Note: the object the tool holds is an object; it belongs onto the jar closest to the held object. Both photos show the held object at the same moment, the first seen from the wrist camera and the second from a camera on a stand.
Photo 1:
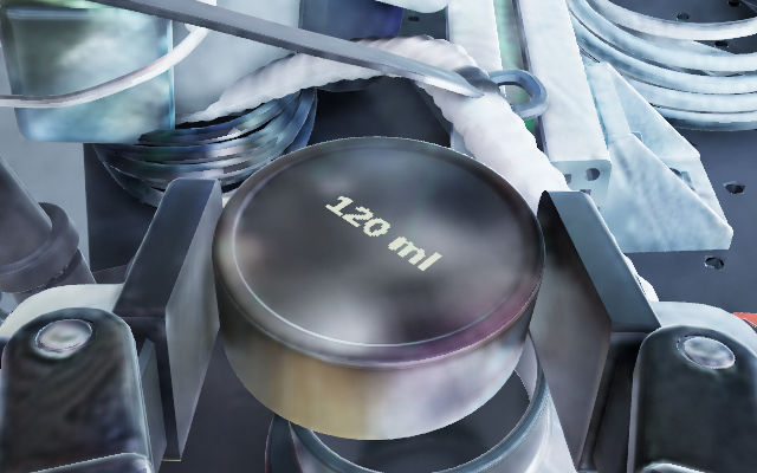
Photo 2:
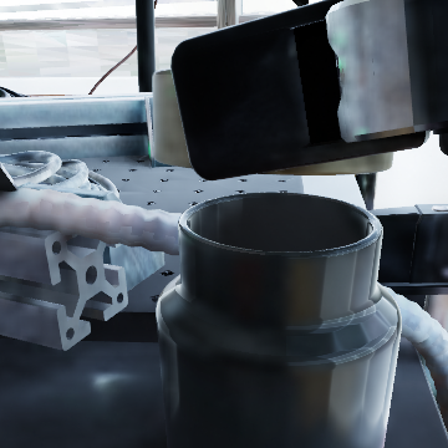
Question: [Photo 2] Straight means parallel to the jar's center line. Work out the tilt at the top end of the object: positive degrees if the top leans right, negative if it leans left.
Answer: +1.8°
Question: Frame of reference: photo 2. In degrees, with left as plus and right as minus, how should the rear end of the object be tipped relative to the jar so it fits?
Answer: +1.8°
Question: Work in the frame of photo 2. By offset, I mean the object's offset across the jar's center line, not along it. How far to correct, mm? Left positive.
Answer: -2 mm
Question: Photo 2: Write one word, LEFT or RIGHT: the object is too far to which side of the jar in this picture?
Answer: LEFT
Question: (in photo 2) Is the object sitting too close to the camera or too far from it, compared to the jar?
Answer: Too close
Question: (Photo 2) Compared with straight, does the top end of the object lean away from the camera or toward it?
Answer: away
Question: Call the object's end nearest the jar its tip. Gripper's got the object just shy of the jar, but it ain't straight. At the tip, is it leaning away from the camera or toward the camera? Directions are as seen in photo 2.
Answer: Toward
